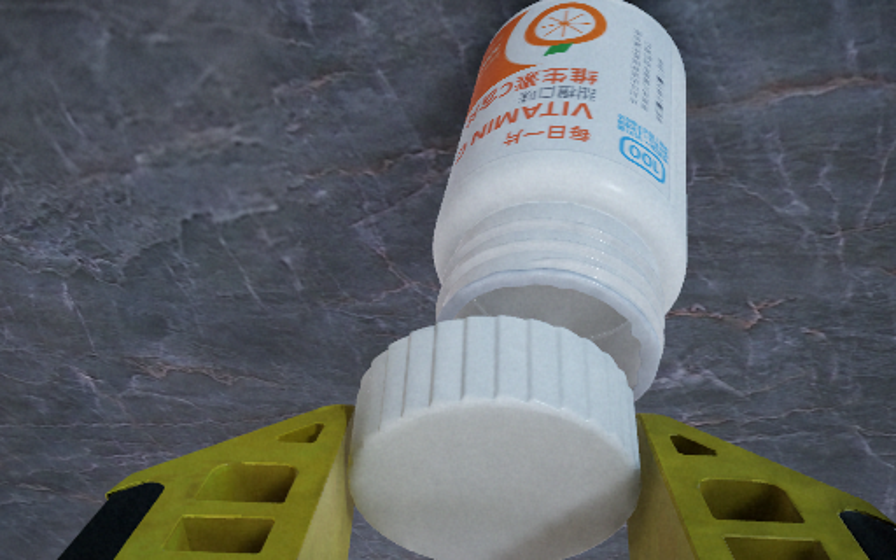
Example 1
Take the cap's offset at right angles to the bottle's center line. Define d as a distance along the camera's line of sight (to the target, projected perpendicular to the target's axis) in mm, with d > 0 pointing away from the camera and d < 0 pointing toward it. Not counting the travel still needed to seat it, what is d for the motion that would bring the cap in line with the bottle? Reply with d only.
-1.9

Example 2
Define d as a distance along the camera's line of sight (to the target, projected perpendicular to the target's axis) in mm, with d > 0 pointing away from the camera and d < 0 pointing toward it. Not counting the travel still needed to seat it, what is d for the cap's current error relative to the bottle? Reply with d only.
1.9

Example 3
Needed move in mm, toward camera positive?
1.9 mm

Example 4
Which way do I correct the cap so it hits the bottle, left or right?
right

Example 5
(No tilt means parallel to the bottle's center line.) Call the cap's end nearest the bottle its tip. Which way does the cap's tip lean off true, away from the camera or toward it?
Away

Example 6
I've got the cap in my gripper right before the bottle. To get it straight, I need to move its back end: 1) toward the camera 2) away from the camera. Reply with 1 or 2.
2

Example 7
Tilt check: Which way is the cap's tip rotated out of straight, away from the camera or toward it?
The tip is rotated 2° away from the camera.

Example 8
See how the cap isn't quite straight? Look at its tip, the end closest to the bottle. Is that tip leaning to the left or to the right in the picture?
Left
